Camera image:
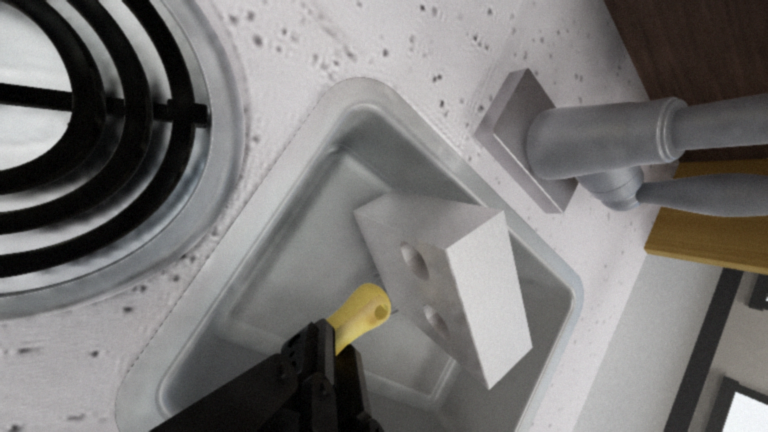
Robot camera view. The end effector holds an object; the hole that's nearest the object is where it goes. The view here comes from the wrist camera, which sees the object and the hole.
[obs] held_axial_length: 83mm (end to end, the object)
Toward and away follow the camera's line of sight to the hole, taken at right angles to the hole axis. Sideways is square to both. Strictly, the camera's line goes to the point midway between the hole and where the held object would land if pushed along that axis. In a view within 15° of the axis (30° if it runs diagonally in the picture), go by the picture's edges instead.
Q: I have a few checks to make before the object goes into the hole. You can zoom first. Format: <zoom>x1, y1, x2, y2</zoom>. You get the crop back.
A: <zoom>300, 190, 440, 330</zoom>
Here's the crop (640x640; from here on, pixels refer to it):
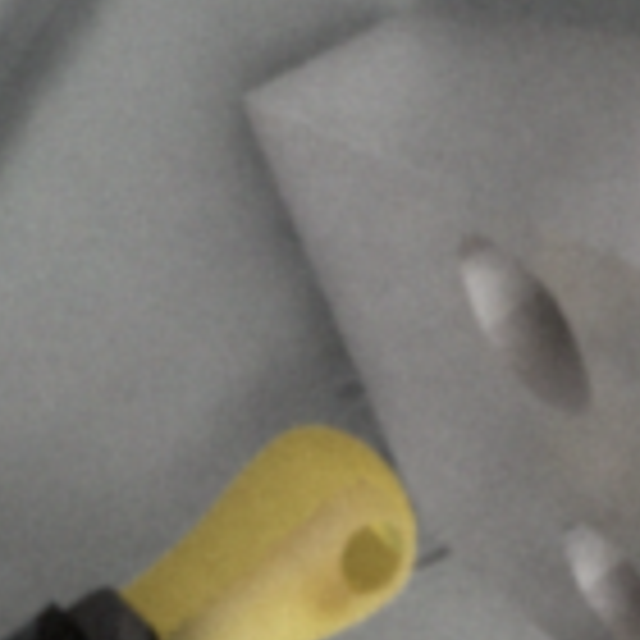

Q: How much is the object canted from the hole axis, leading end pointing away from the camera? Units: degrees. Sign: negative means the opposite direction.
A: -5

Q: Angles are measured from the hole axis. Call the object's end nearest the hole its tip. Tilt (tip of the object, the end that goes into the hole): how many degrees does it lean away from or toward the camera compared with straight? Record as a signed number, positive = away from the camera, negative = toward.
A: -5°

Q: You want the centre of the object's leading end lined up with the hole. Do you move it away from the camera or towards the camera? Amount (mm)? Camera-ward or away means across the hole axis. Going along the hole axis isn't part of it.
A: towards, 12.4 mm

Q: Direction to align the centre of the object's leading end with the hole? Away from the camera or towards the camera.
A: towards

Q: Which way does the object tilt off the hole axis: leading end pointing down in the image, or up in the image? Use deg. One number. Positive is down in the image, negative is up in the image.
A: -5
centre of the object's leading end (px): (389, 469)
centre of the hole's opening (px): (522, 325)
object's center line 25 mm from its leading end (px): (219, 610)
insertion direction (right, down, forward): [0.81, -0.46, 0.36]
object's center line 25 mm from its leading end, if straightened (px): (208, 592)
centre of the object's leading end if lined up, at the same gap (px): (385, 415)
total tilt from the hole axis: 7°
